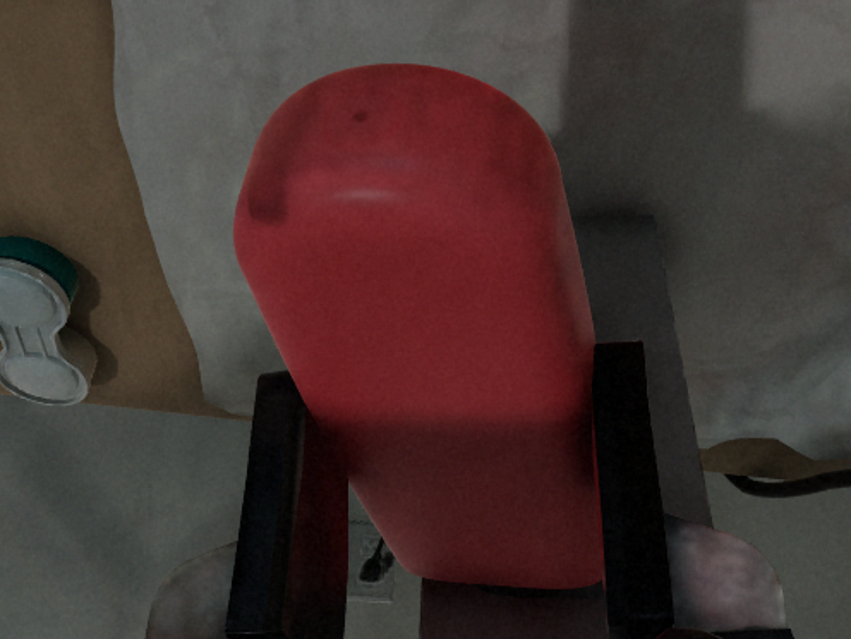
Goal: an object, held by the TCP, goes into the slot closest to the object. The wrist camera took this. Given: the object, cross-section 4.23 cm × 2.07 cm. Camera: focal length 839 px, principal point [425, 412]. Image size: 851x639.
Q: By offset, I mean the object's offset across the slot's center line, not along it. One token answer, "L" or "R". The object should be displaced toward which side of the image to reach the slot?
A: R

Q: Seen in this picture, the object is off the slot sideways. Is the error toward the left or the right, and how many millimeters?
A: Toward the left, 13.5 mm

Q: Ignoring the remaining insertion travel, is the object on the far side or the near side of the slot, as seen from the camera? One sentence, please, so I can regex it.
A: It is on the near side.

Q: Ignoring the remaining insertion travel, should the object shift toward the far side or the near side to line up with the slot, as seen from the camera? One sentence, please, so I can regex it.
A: It should shift toward the far side.

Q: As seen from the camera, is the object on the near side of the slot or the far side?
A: near

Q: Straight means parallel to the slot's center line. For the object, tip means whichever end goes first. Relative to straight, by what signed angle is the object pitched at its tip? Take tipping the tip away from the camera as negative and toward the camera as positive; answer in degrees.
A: -8°

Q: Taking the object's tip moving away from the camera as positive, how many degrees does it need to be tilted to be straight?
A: -8°

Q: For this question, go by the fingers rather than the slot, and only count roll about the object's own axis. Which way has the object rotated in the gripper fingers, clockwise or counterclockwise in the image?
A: Clockwise

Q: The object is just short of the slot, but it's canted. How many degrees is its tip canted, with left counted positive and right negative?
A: -8°

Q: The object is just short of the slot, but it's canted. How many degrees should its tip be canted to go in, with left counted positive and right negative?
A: +8°

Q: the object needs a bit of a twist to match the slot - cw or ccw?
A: ccw

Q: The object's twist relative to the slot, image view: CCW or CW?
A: CW
